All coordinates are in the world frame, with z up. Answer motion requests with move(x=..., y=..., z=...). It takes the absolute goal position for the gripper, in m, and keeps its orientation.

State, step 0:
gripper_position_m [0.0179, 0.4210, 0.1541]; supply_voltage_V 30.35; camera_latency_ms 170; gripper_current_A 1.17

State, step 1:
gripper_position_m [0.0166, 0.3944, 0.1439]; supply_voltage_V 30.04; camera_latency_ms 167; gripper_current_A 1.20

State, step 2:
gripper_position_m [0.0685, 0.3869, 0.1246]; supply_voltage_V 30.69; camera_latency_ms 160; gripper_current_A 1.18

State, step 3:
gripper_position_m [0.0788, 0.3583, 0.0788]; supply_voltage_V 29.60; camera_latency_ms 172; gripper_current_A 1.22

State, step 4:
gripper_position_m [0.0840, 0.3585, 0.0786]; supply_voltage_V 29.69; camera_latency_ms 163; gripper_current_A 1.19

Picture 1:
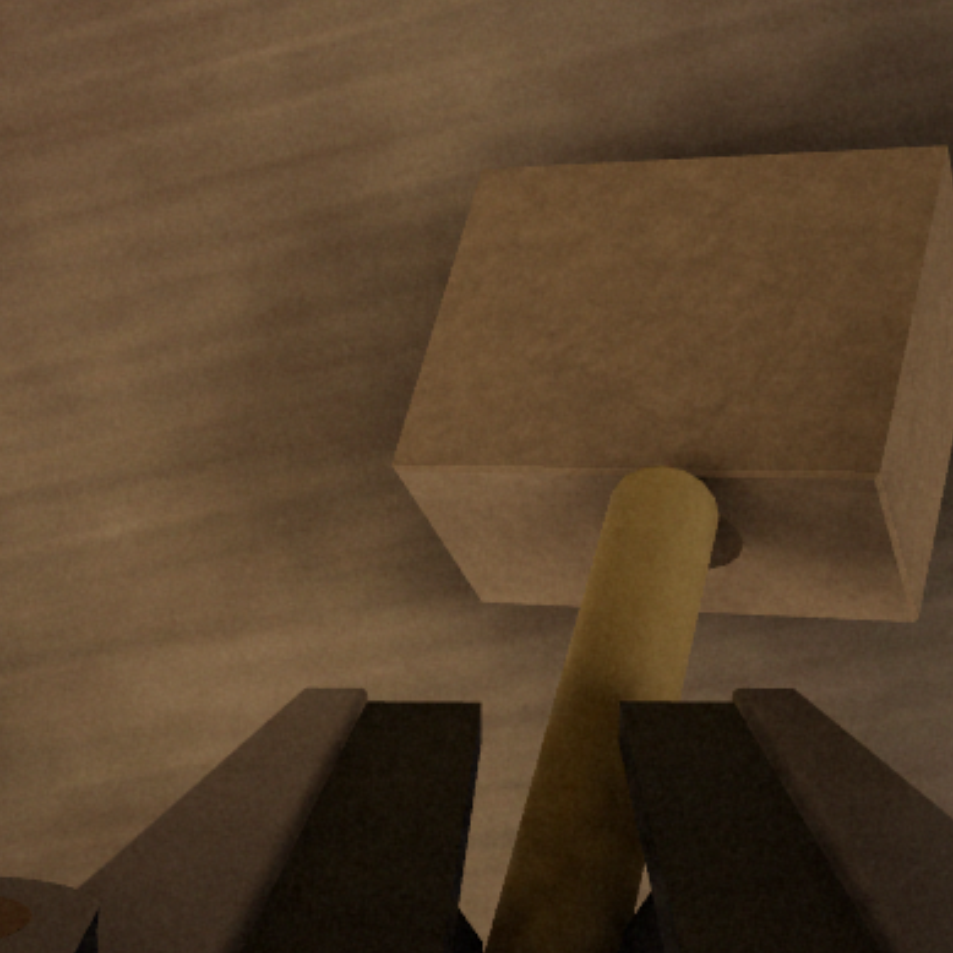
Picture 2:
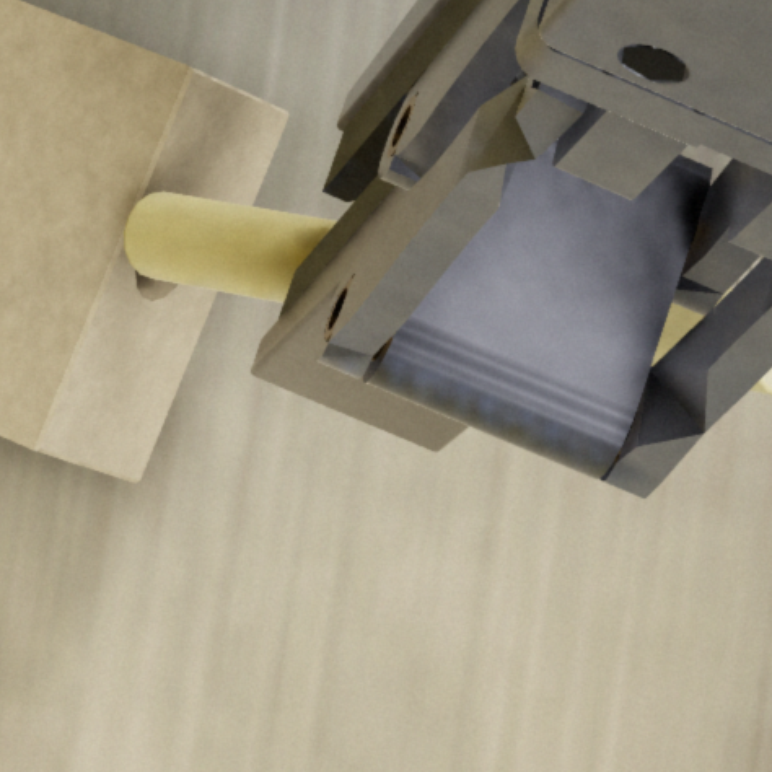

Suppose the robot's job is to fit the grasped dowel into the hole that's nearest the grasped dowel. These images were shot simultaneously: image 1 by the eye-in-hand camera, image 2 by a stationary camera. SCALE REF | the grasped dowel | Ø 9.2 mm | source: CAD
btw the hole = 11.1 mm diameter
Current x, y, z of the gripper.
[0.0840, 0.3585, 0.0786]
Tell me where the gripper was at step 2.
[0.0685, 0.3869, 0.1246]
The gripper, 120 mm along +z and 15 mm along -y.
move(x=0.0840, y=0.3435, z=0.1986)
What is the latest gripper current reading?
1.19 A
